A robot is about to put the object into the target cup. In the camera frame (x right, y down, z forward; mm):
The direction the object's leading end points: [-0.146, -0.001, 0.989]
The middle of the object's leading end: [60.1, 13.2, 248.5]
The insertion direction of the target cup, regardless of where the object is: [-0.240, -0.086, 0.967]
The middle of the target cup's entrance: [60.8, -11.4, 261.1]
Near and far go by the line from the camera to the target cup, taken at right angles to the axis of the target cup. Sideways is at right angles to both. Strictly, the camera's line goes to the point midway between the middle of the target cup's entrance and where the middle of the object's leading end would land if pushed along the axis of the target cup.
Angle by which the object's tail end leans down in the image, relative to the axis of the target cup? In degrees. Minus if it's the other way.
-3.9
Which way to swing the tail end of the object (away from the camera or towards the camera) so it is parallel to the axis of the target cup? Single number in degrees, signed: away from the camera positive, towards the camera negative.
6.4
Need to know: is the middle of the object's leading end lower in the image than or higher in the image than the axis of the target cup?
Lower
